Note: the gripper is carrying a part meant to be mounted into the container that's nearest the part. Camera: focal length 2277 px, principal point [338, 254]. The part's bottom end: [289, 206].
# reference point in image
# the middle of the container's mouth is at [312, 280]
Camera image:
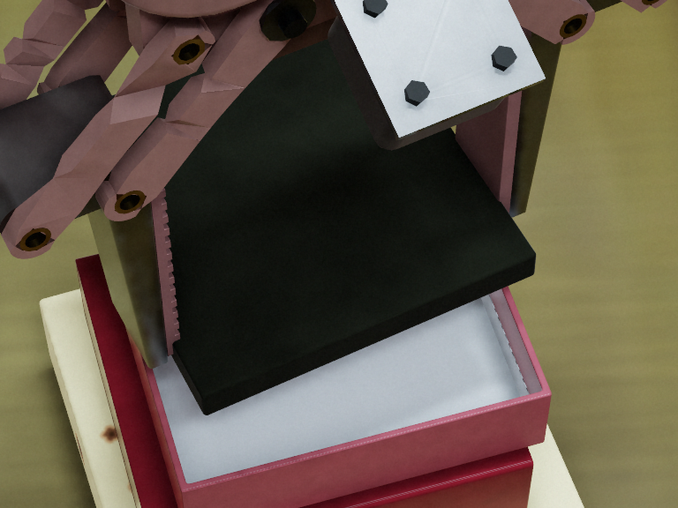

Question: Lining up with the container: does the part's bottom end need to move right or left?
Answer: right
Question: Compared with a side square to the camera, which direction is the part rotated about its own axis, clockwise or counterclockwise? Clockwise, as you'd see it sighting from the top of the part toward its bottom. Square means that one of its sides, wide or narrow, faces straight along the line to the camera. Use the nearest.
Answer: counterclockwise
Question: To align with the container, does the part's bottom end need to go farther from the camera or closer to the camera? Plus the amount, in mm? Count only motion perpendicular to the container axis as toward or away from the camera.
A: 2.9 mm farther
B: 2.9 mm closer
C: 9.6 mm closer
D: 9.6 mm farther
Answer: C
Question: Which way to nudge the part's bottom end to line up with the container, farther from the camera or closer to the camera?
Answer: closer
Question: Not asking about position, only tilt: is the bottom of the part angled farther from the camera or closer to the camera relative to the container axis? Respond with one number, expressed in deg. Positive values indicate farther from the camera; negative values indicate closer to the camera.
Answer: -1
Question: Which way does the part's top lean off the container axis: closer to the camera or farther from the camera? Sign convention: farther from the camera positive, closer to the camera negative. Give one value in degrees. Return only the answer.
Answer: 1
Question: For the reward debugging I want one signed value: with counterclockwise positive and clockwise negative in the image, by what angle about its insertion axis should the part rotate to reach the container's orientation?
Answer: -10°
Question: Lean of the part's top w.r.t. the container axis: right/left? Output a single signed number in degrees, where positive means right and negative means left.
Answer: -1
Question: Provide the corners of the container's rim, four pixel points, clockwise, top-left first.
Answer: [94, 176], [426, 97], [545, 391], [185, 485]
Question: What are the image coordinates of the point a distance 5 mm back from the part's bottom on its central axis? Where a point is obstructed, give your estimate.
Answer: [288, 192]
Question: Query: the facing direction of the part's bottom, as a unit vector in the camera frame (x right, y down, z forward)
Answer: [0.02, 0.57, 0.82]
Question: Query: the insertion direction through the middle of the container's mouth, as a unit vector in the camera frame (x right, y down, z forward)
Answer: [0.00, 0.56, 0.83]
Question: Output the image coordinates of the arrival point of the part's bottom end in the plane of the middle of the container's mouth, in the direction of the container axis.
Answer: [290, 245]
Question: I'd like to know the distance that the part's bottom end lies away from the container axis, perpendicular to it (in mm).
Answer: 10.8
